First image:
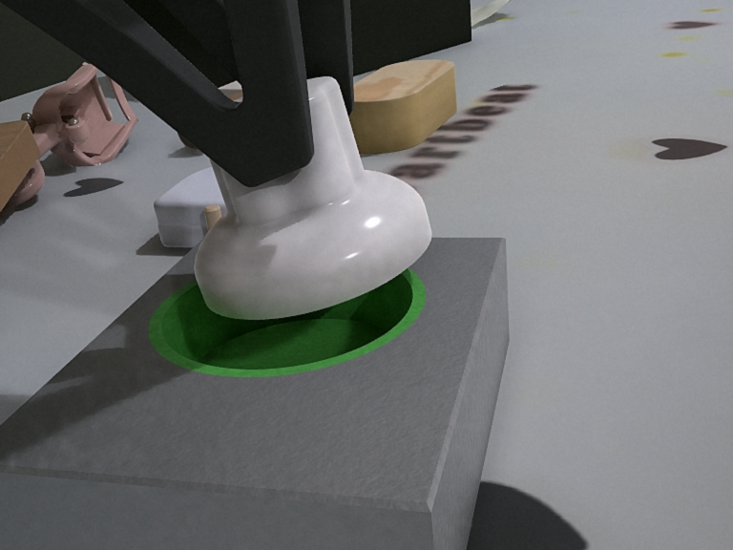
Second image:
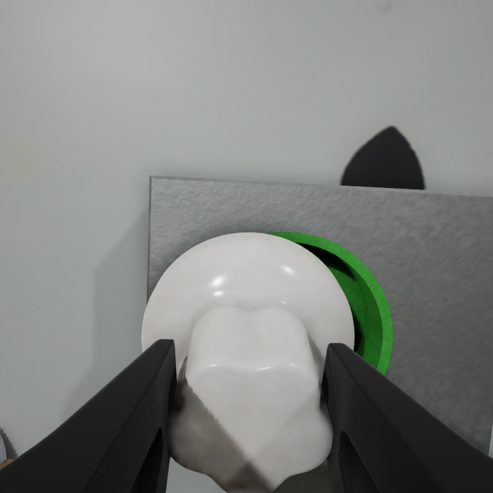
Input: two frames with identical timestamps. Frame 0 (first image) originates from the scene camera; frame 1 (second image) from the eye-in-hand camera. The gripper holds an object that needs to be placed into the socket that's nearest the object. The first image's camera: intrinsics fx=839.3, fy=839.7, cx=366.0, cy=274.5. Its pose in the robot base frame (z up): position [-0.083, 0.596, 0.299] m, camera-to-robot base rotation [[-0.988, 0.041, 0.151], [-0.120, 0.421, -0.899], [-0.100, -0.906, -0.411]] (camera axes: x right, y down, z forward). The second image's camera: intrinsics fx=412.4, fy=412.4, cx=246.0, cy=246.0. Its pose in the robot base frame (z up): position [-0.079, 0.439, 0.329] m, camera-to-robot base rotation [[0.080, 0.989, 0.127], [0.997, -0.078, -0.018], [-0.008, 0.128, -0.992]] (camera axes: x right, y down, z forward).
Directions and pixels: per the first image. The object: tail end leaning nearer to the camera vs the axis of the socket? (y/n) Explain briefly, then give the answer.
Leading end at [318, 262]
10 mm back along its center line: [304, 219]
If it were straight, that would be at [312, 218]
The difference has a component of 0.7 px further from the camera
At about 1.66 px/mm, that's 0.7 / 1.66 = 0.4 mm
Its tail end leans asin(0.4 / 10) = 2° that way, so its leading end points nearer to the camera
So: No

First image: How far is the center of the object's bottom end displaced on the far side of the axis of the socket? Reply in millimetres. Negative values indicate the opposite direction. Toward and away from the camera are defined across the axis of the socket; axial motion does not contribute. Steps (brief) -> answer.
The first image: leading end at [318, 262], socket at [287, 304]
The second image: leading end at [247, 328], socket at [284, 339]
Let g be the gap along the axis, d the offset away from the first image's camera, and s the offset to the right in the first image
s ≈ 7.5 mm
In the first image it looks 7.6 mm out along the axis: 0.9 g + 0.43 d - 0.01 s = 7.6
In the second image it looks -8.3 mm across the axis (right is positive): -1.0 d - 0.09 s = -8.3
Solving: g = 4.9 mm, d = 7.6 mm
So: 7.6

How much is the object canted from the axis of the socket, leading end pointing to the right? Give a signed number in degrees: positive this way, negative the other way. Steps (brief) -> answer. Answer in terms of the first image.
Leading end at [318, 262]
10 mm back along its center line: [304, 219]
If it were straight, that would be at [312, 218]
The difference has a component of 7.8 px to the left
At about 4.82 px/mm, that's 7.8 / 4.82 = 1.6 mm
Its tail end leans asin(1.6 / 10) = 9° that way, so its leading end points to the right
So: 9
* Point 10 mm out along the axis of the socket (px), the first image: [280, 259]
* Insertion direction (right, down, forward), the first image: [0.10, 0.91, 0.41]
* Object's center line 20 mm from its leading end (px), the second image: [248, 375]
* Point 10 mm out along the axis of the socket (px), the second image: [287, 353]
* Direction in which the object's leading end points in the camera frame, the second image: [-0.01, -0.29, 0.96]
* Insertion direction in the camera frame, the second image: [0.01, -0.13, 0.99]
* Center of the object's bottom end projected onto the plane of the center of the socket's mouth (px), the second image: [247, 322]
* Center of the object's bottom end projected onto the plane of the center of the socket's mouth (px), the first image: [320, 283]

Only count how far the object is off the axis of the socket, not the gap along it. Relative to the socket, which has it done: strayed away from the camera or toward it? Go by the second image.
toward
